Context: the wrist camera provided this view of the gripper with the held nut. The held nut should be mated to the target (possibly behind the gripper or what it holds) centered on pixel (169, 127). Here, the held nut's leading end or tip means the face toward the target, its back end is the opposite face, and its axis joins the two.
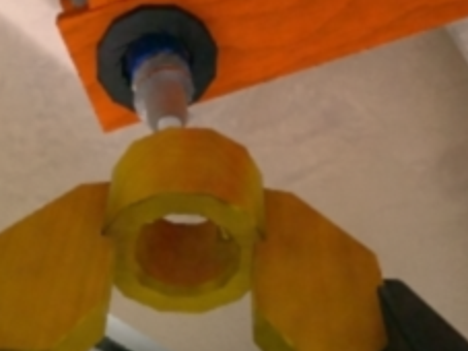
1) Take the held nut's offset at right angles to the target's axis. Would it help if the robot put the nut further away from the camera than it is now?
Yes
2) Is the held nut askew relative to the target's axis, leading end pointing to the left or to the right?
right
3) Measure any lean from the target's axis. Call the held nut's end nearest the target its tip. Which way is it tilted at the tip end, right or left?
right
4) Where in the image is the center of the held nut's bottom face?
(187, 184)
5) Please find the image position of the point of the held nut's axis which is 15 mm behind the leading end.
(182, 263)
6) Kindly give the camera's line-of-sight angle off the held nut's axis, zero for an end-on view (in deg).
42
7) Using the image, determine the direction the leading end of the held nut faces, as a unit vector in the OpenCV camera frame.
[0.00, -0.48, 0.88]
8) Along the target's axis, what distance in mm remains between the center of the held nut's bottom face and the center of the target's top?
24.9 mm
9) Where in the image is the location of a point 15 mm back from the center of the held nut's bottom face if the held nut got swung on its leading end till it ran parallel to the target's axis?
(201, 257)
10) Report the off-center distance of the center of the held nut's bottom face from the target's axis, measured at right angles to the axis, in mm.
6.3
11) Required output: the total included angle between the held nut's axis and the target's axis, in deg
10
